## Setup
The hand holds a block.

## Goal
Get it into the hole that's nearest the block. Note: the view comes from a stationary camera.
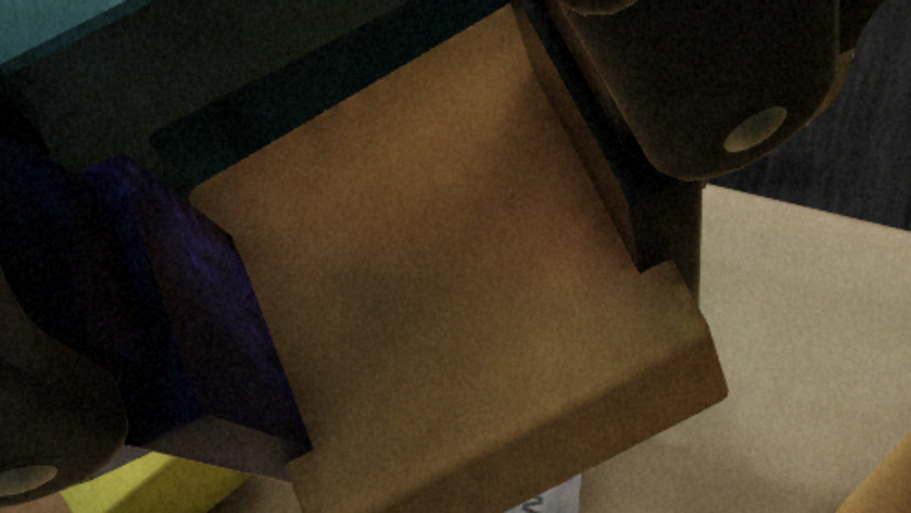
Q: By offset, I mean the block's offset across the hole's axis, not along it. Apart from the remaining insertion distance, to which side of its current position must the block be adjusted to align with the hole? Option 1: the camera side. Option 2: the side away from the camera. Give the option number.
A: 1
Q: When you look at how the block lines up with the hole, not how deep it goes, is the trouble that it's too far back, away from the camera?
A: Yes
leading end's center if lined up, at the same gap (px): [419, 163]
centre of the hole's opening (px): [409, 142]
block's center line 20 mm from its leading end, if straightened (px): [494, 312]
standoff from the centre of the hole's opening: 3.0 mm
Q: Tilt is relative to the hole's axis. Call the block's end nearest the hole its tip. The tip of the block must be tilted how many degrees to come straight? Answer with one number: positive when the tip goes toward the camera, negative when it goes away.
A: -2°
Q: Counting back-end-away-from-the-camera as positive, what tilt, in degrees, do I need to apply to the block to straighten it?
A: -2 degrees
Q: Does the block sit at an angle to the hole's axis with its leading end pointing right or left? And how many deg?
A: 1° right
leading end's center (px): [421, 166]
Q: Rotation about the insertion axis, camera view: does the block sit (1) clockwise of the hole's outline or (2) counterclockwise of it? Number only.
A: 2
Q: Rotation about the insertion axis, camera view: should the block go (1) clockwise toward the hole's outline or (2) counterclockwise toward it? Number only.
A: 1
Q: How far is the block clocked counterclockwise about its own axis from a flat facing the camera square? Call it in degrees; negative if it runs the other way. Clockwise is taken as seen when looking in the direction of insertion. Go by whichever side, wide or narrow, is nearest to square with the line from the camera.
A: 11
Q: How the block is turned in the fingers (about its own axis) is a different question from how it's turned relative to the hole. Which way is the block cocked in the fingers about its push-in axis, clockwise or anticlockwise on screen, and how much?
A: anticlockwise, 6°
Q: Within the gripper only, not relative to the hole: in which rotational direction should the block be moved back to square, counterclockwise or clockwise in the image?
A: Clockwise
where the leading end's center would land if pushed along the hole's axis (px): [411, 145]
